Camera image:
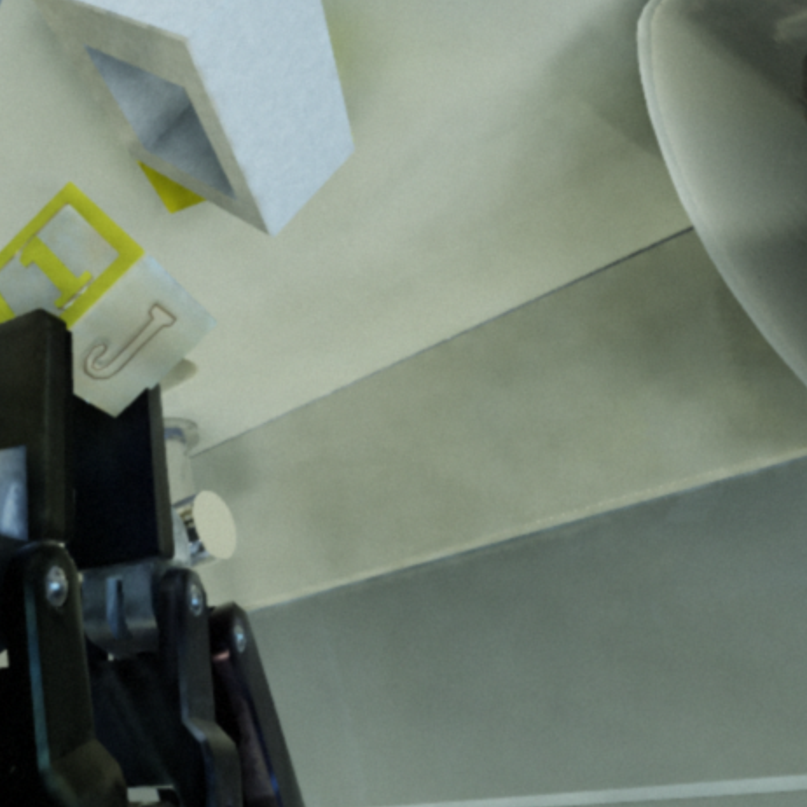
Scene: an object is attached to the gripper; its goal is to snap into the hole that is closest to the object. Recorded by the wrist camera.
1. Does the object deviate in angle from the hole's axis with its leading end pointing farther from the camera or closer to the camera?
closer
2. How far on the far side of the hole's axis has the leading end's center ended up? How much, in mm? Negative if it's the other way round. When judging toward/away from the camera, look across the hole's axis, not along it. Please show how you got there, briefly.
Leading end at [145, 252], hole at [161, 123]
Gap along the axis ≈ 25.5 mm
Pushed straight in, it lands at [228, 165]
Its miss has a component of 18.5 px closer to the camera
Scale that way ≈ 1.53 px/mm
Offset = 18.5 / 1.53 = 12.1 mm
Answer: -12.1
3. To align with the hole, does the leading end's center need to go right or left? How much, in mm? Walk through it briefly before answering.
Leading end at [145, 252], hole at [161, 123]
Gap along the axis ≈ 25.5 mm
Pushed straight in, it lands at [228, 165]
Its miss has a component of 76.9 px right
Scale that way ≈ 4.63 px/mm
Offset = 76.9 / 4.63 = 16.6 mm
Answer: 16.6 mm left
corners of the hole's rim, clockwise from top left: [81, 43], [183, 85], [238, 202], [145, 150]
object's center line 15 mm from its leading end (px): [94, 305]
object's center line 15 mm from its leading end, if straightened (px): [94, 305]
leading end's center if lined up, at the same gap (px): [82, 203]
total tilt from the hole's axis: 9 degrees
